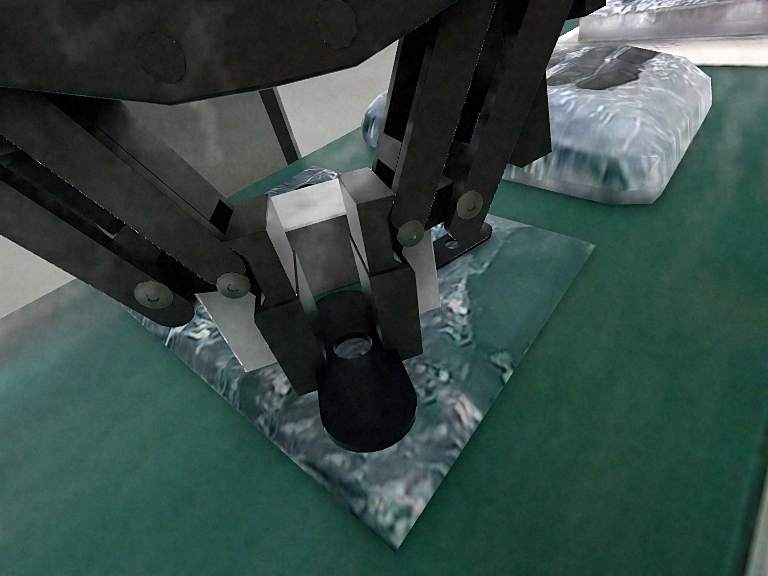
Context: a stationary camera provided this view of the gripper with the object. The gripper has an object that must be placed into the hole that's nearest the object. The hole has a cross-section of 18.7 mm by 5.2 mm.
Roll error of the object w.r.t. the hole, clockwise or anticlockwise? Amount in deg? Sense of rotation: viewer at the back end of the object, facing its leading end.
6° clockwise
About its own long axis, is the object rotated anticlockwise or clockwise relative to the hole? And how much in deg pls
6° clockwise
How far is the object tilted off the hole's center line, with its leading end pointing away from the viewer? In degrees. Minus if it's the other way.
0
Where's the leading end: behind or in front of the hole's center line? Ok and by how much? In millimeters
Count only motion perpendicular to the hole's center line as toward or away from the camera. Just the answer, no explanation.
2 mm in front
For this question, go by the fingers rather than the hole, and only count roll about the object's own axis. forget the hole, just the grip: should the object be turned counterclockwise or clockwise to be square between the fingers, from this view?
counterclockwise
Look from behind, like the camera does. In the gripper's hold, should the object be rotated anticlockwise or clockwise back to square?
It should be rotated anticlockwise by 5 degrees.
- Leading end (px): (338, 294)
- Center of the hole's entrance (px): (342, 297)
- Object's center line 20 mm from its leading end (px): (352, 344)
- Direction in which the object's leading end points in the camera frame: [-0.26, -0.49, 0.83]
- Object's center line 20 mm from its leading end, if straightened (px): (352, 345)
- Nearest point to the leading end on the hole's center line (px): (343, 299)
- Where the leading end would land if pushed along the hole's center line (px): (337, 292)
